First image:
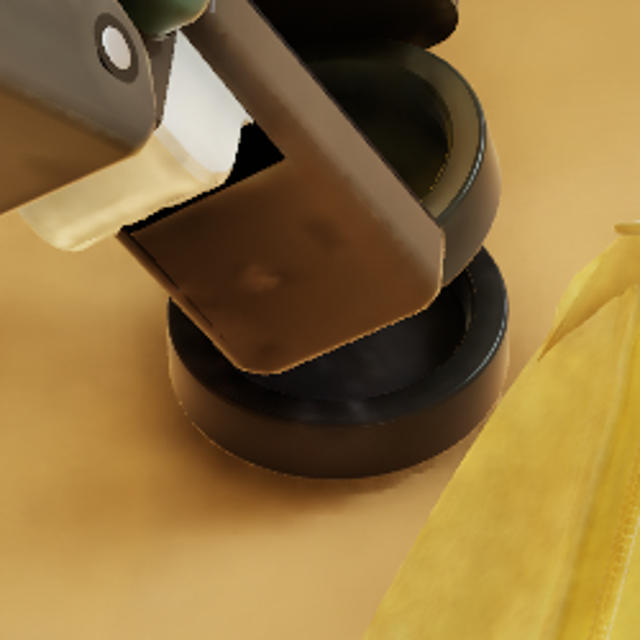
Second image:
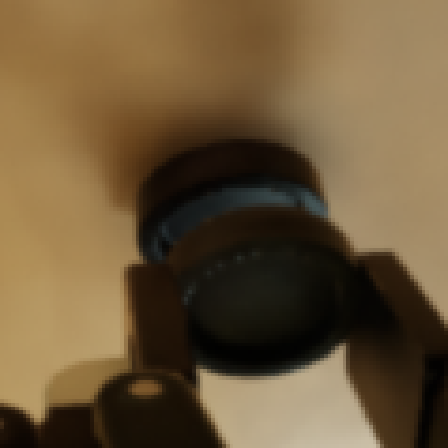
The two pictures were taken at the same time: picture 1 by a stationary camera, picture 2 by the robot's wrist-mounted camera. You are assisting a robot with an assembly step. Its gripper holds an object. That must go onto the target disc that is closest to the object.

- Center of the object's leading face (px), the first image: (334, 212)
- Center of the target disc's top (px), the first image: (337, 302)
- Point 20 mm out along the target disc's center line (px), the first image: (334, 141)
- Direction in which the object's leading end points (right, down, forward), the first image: [0.19, 0.71, 0.68]
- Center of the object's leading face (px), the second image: (258, 279)
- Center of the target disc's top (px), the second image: (234, 235)
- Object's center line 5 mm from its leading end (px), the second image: (262, 301)
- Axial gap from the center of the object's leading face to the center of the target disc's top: 8.9 mm
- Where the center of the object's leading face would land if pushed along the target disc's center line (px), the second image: (250, 233)
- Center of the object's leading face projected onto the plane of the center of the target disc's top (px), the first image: (335, 283)
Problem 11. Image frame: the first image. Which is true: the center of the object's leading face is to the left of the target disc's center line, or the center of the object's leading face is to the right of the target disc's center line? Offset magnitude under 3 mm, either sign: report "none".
none
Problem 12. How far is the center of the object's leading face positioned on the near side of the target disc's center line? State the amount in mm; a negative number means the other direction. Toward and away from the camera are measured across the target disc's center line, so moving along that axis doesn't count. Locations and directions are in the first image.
-2.6
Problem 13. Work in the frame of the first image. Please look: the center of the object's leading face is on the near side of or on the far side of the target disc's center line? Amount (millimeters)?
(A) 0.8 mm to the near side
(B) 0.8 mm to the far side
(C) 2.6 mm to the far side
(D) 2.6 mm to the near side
C
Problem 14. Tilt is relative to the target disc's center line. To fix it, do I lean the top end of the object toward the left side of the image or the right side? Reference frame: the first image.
Right side
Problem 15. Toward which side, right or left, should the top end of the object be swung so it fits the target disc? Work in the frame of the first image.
right
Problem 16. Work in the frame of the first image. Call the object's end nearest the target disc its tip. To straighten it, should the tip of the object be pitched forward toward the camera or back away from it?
The tip should be pitched forward toward the camera.
